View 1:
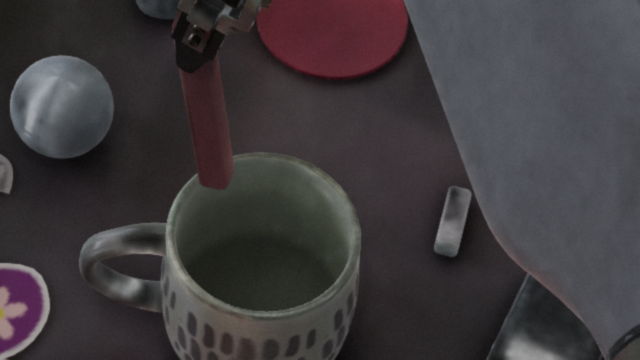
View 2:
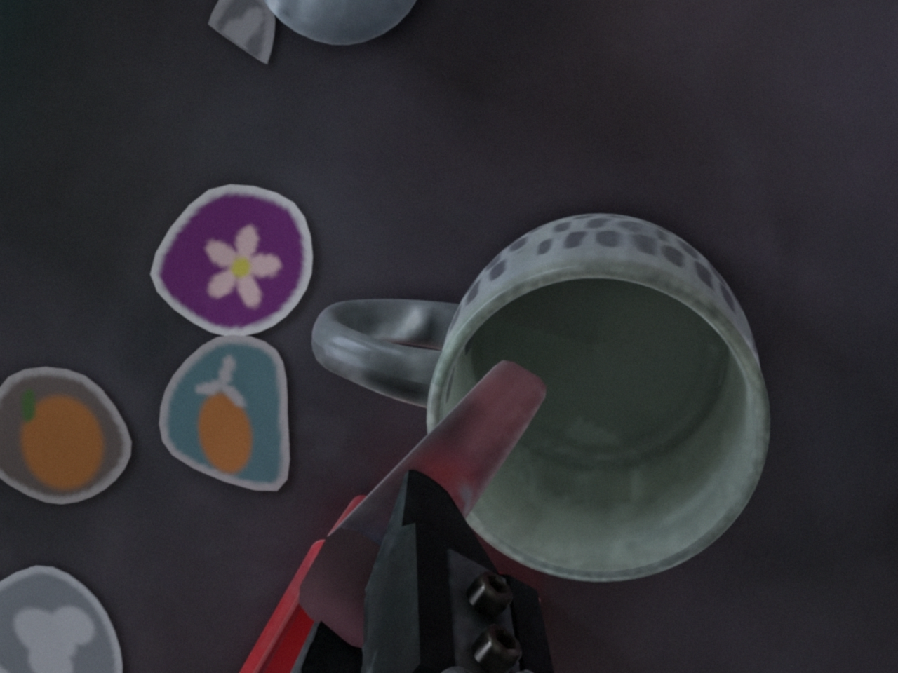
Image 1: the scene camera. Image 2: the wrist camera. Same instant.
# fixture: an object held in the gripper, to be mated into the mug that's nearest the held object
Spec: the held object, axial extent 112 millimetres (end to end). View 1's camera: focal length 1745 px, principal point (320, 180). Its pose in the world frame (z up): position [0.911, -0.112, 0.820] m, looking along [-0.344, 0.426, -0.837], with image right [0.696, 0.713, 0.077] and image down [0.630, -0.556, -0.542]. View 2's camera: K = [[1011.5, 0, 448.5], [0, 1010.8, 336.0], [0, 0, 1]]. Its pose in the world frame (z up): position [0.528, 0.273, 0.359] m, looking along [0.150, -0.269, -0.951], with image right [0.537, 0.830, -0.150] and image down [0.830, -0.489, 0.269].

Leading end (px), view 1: (216, 174)
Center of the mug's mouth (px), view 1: (264, 232)
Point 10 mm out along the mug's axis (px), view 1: (265, 221)
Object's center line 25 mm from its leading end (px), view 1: (211, 143)
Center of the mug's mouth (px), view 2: (593, 430)
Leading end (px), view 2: (510, 397)
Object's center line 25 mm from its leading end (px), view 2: (488, 424)
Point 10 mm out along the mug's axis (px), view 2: (593, 443)
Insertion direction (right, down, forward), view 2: [0.15, -0.27, 0.95]
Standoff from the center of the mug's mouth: 29 mm
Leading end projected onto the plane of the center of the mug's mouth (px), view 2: (520, 363)
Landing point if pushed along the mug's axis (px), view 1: (215, 206)

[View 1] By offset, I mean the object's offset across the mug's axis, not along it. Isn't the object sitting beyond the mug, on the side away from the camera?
Yes

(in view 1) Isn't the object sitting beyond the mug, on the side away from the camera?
Yes

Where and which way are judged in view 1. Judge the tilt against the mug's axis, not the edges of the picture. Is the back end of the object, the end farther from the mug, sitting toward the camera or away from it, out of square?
Away from it

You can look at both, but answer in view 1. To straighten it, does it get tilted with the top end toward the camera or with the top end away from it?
Top toward

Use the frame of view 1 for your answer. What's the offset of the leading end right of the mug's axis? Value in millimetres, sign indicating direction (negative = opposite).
-25

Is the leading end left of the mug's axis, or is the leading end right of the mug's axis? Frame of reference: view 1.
Left

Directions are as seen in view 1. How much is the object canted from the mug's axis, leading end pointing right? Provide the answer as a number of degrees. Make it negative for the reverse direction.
7

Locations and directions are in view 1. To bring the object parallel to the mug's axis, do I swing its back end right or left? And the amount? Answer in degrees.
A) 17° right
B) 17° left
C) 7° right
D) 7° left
C
